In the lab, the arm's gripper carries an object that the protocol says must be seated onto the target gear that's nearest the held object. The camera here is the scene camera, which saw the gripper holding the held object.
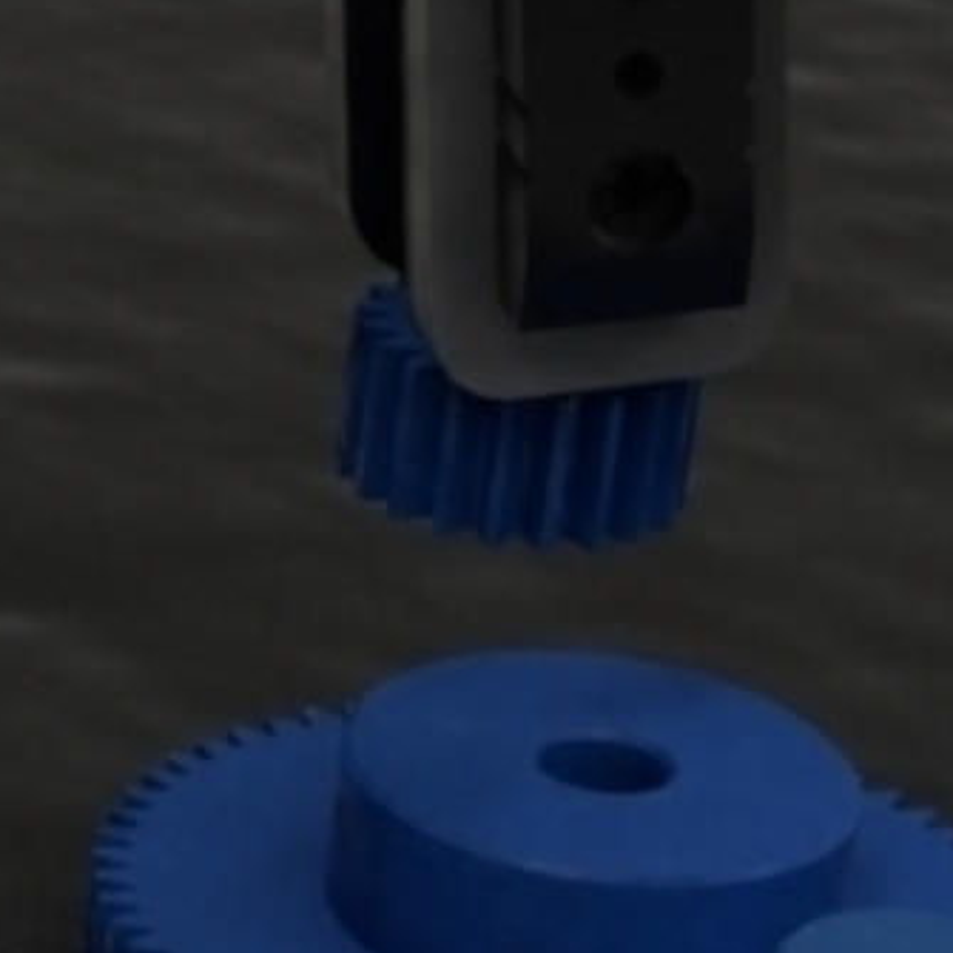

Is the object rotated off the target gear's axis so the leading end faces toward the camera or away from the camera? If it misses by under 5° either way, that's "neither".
neither
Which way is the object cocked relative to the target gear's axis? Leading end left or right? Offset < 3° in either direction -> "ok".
ok
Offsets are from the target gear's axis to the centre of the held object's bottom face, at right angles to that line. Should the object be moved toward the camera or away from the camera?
toward the camera
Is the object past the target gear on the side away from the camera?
Yes
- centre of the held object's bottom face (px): (509, 481)
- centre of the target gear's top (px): (603, 760)
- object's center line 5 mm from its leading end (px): (520, 407)
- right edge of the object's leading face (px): (684, 506)
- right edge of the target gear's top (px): (865, 797)
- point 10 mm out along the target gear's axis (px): (624, 615)
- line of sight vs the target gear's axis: 65°
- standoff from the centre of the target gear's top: 17 mm
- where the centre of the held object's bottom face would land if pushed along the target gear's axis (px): (476, 728)
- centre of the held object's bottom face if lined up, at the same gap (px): (638, 513)
